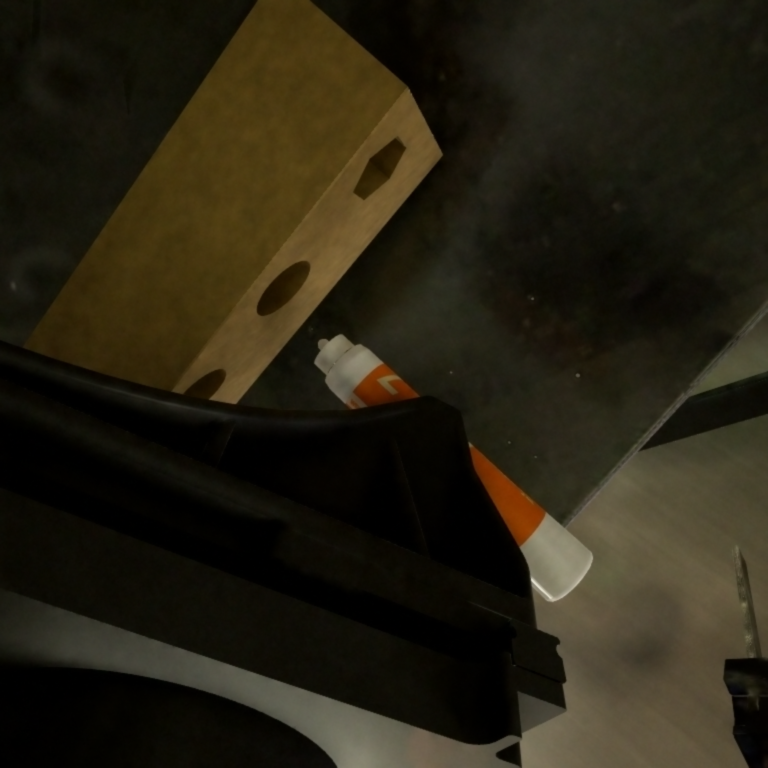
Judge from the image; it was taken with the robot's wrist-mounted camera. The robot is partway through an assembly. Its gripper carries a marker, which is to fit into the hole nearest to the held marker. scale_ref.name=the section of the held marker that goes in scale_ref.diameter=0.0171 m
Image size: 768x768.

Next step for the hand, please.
Tilt the marker's tail end 2 deg to the far side, pivoting on its leading end. Move the marker 4 mm toward the top of the picture. Then guide it straight in.
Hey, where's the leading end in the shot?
[319, 340]
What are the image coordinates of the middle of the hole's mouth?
[284, 288]
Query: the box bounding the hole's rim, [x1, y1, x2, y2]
[256, 260, 310, 315]
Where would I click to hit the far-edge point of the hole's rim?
[292, 297]
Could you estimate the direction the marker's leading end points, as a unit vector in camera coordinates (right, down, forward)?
[-0.72, -0.68, 0.15]
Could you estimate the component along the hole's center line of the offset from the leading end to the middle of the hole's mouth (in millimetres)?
20
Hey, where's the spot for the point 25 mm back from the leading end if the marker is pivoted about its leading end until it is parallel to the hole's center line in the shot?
[377, 396]
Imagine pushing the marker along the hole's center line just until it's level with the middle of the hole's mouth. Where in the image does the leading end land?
[275, 297]
